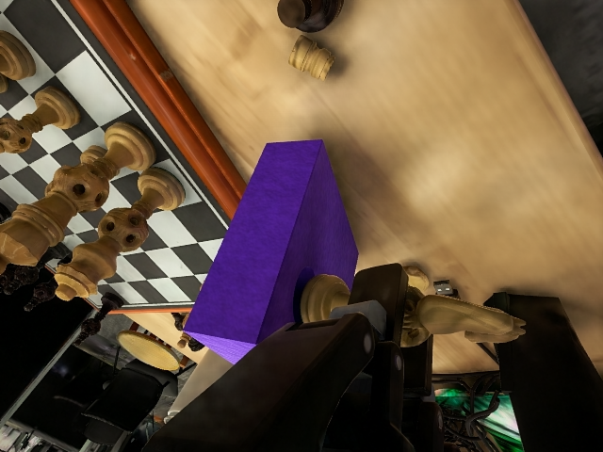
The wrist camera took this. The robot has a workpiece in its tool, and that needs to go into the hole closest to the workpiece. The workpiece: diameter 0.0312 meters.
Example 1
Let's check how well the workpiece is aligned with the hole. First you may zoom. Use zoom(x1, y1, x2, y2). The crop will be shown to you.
zoom(190, 92, 550, 452)
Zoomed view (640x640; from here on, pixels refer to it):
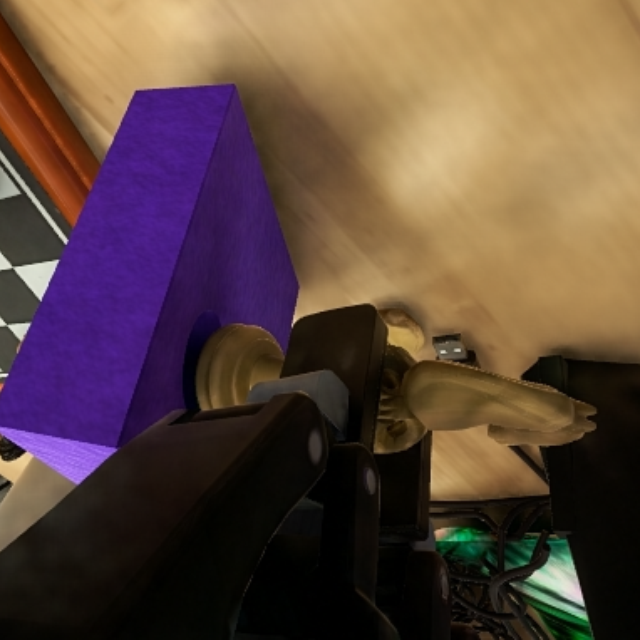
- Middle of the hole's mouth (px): (204,365)
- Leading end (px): (232,378)
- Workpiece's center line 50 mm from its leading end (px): (394,395)
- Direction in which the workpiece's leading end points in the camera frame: [-0.69, 0.09, 0.72]
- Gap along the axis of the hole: 8.8 mm
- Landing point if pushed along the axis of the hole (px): (203,375)
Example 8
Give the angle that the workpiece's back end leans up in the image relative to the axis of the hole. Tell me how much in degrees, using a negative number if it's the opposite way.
1
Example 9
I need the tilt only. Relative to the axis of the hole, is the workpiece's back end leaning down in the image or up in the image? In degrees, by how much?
Up, 1 degree
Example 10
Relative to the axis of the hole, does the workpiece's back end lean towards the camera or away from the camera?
Towards
